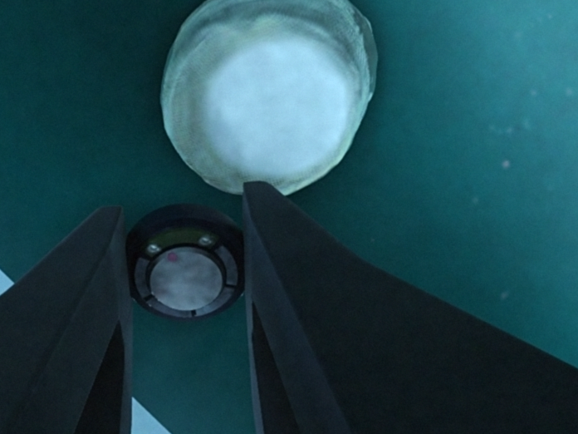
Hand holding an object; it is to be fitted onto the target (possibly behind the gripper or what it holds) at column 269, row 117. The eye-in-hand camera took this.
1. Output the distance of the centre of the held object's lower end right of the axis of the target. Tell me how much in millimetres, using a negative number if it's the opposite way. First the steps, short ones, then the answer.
Leading end at (185, 257), target at (269, 117)
Gap along the axis ≈ 3.2 mm
Pushed straight on, it lands at (185, 244)
Its miss has a component of 92.9 px left
Scale that way ≈ 8.24 px/mm
Offset = 92.9 / 8.24 = 11.3 mm
Answer: -11.3
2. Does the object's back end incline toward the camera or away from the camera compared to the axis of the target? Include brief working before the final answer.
If it were straight, the object would be seen about 31° from end-on
It's seen about 35° from end-on
Its back end leans 35 - 31 = 4° away from the camera, so its leading end points toward the camera
Answer: away
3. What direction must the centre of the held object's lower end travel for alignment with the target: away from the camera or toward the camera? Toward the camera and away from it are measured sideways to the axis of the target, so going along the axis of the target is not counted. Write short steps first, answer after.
Leading end at (185, 257), target at (269, 117)
Gap along the axis ≈ 3.2 mm
Pushed straight on, it lands at (185, 244)
Its miss has a component of 120.3 px away from the camera
Scale that way ≈ 7.35 px/mm
Offset = 120.3 / 7.35 = 16.4 mm
Answer: toward
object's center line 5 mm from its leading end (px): (186, 281)
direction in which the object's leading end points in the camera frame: [0.02, -0.55, 0.83]
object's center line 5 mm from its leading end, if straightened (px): (185, 279)
